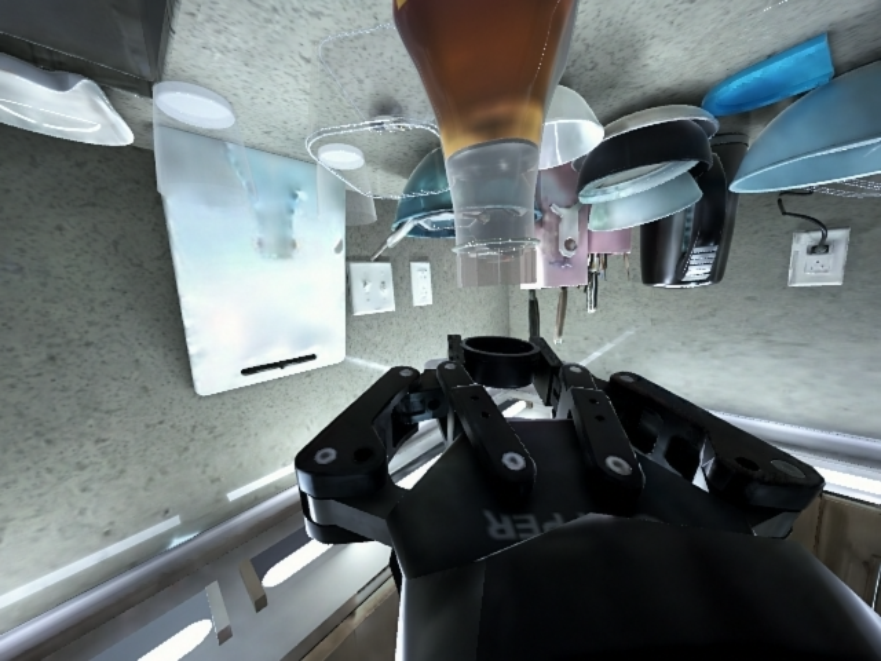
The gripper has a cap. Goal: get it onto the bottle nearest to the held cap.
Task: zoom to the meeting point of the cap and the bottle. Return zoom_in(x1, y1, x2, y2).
zoom_in(420, 250, 580, 410)
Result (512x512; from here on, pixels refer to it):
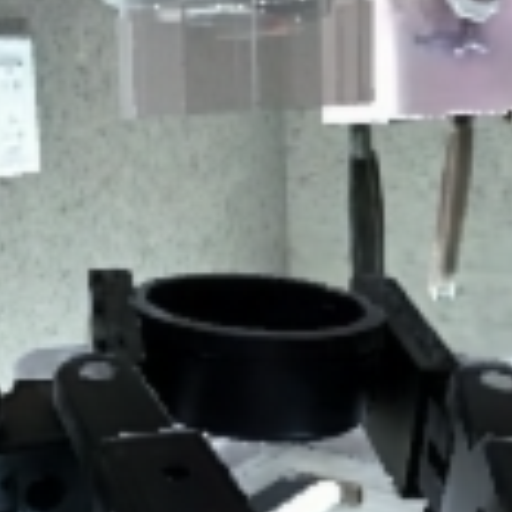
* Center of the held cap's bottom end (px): [254, 300]
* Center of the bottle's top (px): [246, 111]
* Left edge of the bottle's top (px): [124, 118]
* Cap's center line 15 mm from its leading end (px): [248, 387]
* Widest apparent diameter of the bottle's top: 252 px
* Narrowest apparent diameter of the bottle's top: 4 px
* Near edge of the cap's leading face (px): [254, 336]
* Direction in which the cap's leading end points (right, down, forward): [0.02, -0.98, -0.21]
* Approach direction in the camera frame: [-0.06, -0.99, -0.15]
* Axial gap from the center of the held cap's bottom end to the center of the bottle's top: 30.8 mm
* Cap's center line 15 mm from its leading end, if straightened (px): [256, 388]
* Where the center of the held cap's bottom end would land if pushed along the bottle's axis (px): [247, 109]
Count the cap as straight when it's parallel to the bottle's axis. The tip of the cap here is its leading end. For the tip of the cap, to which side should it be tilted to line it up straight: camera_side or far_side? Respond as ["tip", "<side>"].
["tip", "far_side"]
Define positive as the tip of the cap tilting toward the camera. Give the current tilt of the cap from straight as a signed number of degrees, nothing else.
2
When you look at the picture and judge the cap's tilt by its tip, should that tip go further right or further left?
The tip should go further left.
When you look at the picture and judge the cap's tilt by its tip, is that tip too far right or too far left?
The tip is too far right.
